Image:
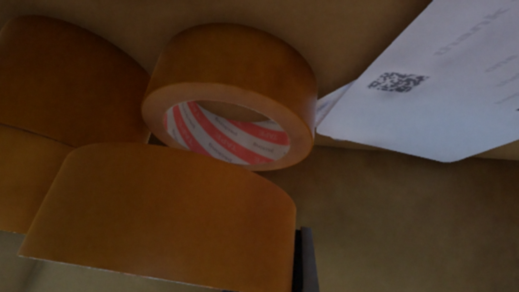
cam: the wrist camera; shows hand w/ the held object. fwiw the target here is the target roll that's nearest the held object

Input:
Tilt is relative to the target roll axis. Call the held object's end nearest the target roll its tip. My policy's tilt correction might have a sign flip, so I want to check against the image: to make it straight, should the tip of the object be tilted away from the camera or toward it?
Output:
The tip should be tilted toward the camera.

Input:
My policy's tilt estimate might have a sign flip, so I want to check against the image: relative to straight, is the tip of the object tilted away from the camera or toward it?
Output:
The tip is tilted away from the camera.

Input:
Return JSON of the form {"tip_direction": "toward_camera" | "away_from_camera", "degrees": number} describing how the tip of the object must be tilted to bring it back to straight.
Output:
{"tip_direction": "toward_camera", "degrees": 5}

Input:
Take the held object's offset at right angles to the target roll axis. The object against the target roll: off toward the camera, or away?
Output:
toward the camera

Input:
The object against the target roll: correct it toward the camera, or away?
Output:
away

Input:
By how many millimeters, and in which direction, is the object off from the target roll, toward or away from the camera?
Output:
16.1 mm toward the camera

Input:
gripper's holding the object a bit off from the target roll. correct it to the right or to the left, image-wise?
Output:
to the right
